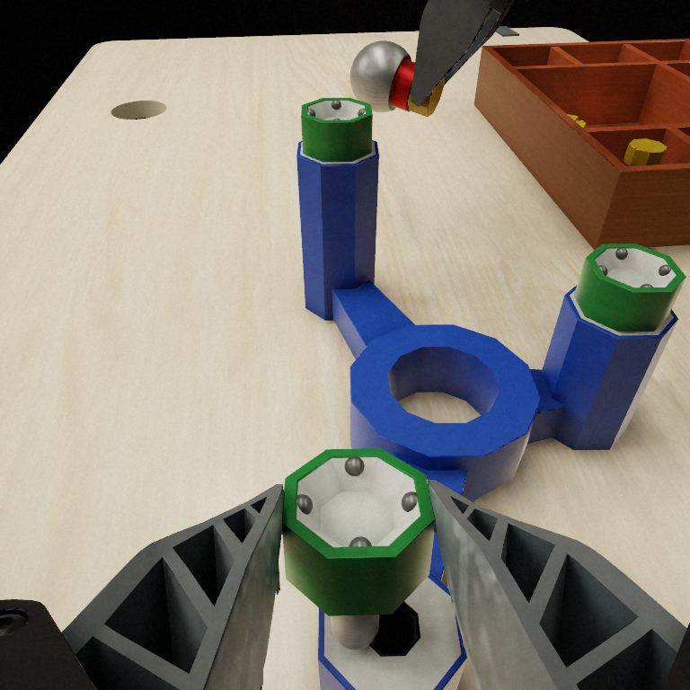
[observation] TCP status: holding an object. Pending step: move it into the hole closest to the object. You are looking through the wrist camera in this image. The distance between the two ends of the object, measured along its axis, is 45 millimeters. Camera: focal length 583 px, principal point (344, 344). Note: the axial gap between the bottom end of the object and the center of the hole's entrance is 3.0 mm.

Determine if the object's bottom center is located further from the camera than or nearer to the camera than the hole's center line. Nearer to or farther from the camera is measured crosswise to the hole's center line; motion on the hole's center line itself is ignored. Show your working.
Bottom at (354, 631), hole at (390, 626)
Gap along the axis ≈ 3.0 mm
Pushed straight in, it lands at (354, 636)
Its miss has a component of 14.5 px nearer to the camera
Scale that way ≈ 4.13 px/mm
Offset = 14.5 / 4.13 = 3.5 mm
=> nearer

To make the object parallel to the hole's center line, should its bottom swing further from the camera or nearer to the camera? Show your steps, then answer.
If it were straight, the object would be seen about 23° from end-on
It's seen about 33° from end-on
Its rear end leans 33 - 23 = 10° further from the camera, so its bottom points nearer to the camera
=> further

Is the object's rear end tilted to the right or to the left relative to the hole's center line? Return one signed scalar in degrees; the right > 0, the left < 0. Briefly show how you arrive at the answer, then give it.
Bottom at (354, 631)
30 mm back along its center line: (356, 547)
If it were straight, that would be at (356, 569)
The difference has a component of 2.0 px to the left
At about 4.71 px/mm, that's 2.0 / 4.71 = 0.4 mm
Its rear end leans asin(0.4 / 30) = 1° that way, so its bottom points to the right
=> -1

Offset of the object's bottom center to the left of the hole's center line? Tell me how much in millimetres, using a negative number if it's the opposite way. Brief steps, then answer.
Bottom at (354, 631), hole at (390, 626)
Gap along the axis ≈ 3.0 mm
Pushed straight in, it lands at (354, 636)
Its miss has a component of 35.2 px to the left
Scale that way ≈ 4.05 px/mm
Offset = 35.2 / 4.05 = 8.7 mm
=> 8.7

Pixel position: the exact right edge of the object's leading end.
(376, 633)

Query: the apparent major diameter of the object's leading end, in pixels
43 px

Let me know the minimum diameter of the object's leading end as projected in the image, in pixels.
40 px

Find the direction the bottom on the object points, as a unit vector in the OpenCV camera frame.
[0.00, 0.86, 0.51]

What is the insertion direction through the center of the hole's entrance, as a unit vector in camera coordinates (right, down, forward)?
[0.00, 0.75, 0.66]

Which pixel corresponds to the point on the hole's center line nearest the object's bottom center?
(391, 620)

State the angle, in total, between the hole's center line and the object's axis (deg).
10°
